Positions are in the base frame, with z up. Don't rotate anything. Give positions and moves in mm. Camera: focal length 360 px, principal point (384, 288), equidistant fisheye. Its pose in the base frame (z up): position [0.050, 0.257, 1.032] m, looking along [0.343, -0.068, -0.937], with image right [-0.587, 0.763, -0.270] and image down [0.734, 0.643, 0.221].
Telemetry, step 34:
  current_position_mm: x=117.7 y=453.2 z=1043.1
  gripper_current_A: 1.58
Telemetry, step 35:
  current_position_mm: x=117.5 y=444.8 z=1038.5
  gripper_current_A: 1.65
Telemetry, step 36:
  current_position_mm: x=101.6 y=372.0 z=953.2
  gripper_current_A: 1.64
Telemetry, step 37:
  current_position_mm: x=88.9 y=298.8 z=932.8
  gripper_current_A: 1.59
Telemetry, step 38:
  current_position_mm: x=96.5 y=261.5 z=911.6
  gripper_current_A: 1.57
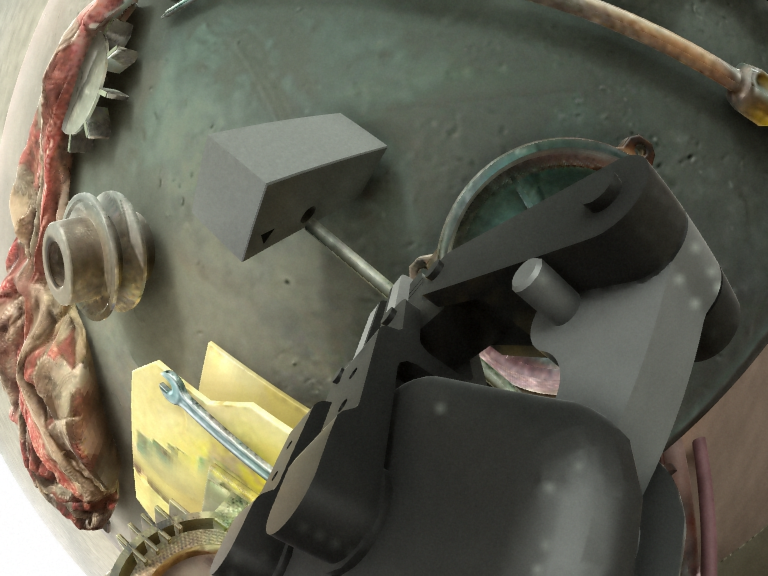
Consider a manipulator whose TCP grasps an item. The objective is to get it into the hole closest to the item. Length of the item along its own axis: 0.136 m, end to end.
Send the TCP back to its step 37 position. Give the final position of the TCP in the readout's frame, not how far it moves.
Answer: x=88.9 y=298.8 z=932.8
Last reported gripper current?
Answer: 1.57 A
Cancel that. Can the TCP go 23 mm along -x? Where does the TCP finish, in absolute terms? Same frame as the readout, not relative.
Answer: x=73.5 y=261.5 z=911.6
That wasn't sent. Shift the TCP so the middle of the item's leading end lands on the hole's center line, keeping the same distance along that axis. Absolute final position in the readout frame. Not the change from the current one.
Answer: x=92.8 y=261.5 z=914.8
